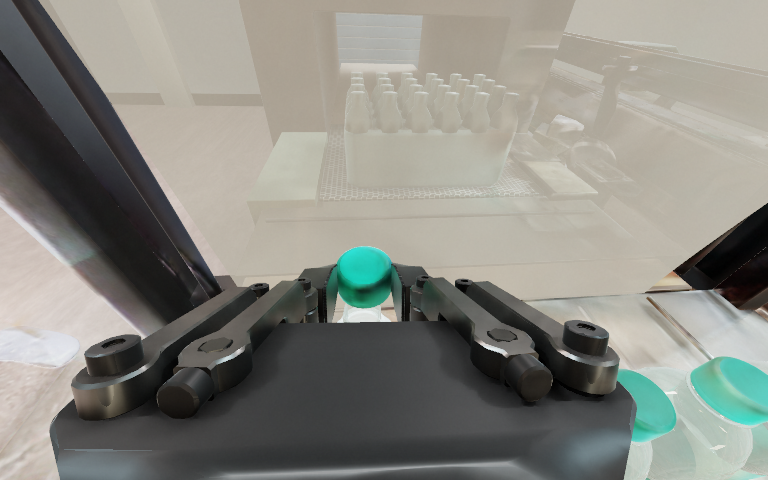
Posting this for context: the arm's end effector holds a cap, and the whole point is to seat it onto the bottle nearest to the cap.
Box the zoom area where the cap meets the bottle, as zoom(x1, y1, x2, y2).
zoom(290, 240, 410, 360)
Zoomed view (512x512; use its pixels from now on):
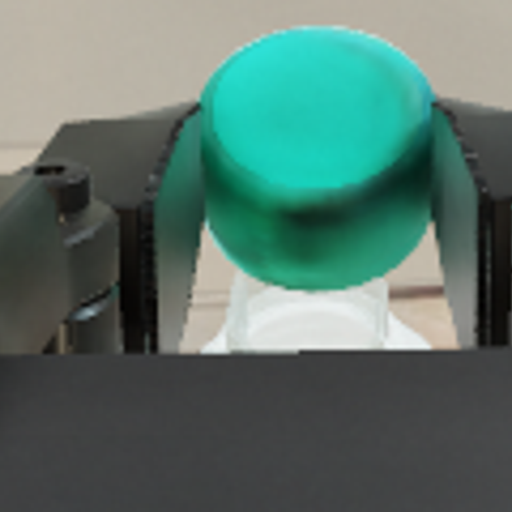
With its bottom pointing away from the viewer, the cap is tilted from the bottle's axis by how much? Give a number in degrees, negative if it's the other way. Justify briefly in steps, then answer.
Bottom at [318, 194]
10 mm back along its center line: [318, 145]
If it were straight, that would be at [317, 143]
The difference has a component of 1.9 px toward the viewer
At about 5.91 px/mm, that's 1.9 / 5.91 = 0.3 mm
Its tail end leans asin(0.3 / 10) = 2° that way, so its bottom points away from the viewer
Final answer: 2
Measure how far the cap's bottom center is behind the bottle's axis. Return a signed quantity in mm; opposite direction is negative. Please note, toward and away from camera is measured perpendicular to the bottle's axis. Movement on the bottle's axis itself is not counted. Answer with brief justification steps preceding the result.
Bottom at [318, 194], bottle at [307, 305]
Gap along the axis ≈ 29.4 mm
Pushed straight on, it lands at [321, 321]
Its miss has a component of 16.2 px toward the viewer
Scale that way ≈ 5.72 px/mm
Offset = 16.2 / 5.72 = 2.8 mm
Final answer: -2.8
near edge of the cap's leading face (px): [322, 294]
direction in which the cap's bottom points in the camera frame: [-0.04, 0.73, 0.68]
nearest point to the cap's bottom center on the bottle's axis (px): [303, 178]
